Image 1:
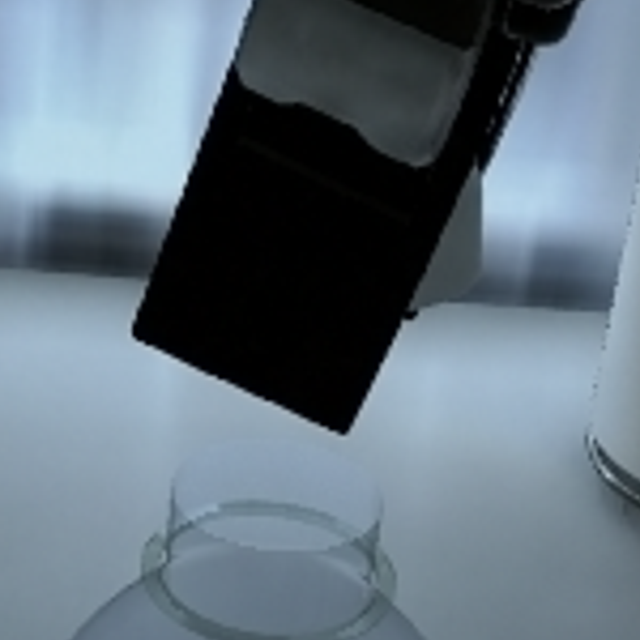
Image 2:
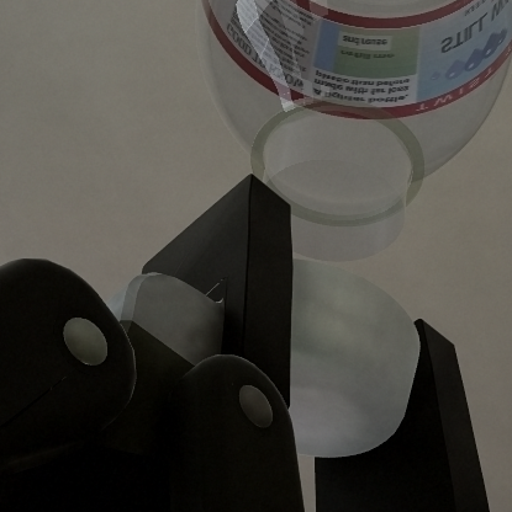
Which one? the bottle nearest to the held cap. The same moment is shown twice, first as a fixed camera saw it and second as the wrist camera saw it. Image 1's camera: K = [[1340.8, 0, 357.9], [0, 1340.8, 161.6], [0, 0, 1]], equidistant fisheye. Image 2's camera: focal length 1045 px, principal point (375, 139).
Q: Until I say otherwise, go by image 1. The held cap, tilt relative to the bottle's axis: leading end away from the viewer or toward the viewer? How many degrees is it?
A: 5° toward
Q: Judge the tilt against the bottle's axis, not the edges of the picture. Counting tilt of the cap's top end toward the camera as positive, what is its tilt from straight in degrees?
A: -5°
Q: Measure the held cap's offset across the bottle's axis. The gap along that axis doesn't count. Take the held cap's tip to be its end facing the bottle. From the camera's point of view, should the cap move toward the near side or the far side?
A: Toward the near side.
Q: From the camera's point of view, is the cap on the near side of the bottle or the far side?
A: The far side.
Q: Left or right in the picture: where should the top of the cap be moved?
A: Right
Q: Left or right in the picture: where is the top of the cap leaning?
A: Left
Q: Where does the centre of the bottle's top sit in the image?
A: (277, 491)
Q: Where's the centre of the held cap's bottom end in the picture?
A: (337, 270)
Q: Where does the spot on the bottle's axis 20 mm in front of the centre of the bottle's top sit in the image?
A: (296, 320)
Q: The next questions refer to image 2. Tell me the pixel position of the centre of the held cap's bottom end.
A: (314, 327)
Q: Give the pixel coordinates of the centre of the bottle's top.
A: (331, 213)
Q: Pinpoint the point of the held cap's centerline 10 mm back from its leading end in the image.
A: (295, 391)
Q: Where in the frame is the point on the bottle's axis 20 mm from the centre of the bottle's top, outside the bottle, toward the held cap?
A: (318, 317)
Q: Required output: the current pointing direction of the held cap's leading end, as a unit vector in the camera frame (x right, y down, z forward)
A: [0.19, -0.68, 0.71]
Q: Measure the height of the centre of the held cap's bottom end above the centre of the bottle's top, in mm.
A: 25
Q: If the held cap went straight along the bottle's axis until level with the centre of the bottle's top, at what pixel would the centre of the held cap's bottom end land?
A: (331, 193)
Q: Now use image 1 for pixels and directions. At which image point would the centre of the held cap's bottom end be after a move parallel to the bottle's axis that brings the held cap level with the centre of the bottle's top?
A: (311, 484)
